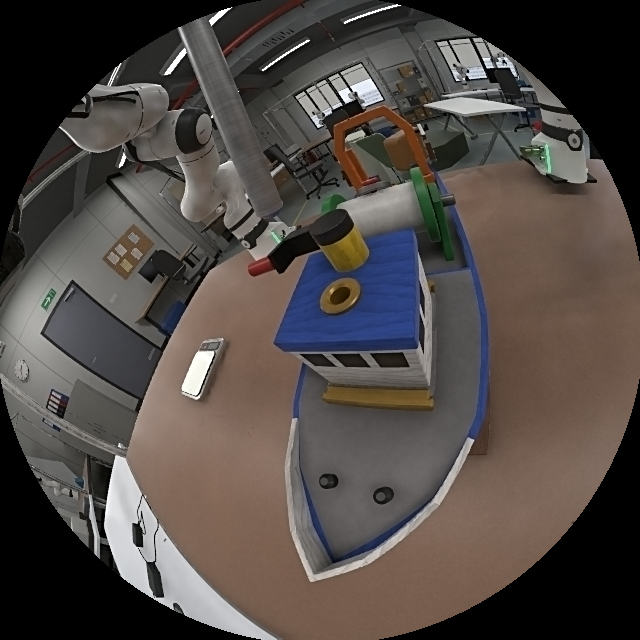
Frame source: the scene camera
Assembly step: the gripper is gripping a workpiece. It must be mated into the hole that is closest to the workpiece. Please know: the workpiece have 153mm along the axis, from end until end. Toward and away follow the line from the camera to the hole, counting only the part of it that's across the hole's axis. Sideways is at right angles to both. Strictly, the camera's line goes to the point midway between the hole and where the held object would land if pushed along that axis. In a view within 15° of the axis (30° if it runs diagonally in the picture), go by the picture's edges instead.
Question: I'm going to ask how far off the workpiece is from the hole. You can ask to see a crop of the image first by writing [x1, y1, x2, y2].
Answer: [150, 130, 410, 390]
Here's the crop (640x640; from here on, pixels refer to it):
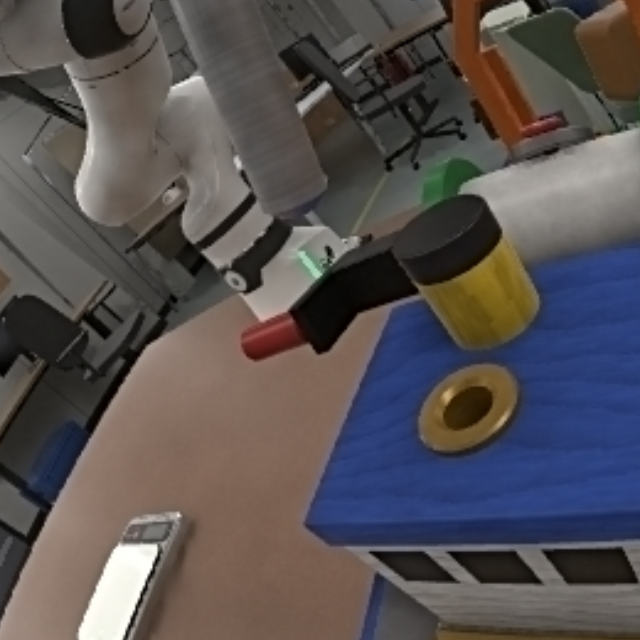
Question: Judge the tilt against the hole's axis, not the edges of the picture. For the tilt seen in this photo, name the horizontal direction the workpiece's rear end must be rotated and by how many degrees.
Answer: Left, 15.2°
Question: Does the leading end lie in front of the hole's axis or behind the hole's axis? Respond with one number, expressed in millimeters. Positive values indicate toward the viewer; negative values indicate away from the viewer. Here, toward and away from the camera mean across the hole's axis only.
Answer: -0.6
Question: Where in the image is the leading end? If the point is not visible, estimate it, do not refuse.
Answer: (300, 210)
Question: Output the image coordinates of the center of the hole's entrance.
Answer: (464, 403)
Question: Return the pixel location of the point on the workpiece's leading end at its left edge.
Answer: (271, 223)
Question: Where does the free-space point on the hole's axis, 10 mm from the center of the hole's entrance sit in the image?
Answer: (431, 358)
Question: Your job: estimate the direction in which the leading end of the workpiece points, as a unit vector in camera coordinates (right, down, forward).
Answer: [0.26, 0.64, 0.72]
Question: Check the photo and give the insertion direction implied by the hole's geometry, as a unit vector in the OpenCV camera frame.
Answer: [0.51, 0.55, 0.66]
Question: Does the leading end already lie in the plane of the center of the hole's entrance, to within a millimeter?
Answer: no
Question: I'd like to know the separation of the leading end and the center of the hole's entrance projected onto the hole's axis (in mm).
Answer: 37.5 mm
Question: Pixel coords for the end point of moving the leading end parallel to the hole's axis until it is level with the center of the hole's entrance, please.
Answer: (455, 406)
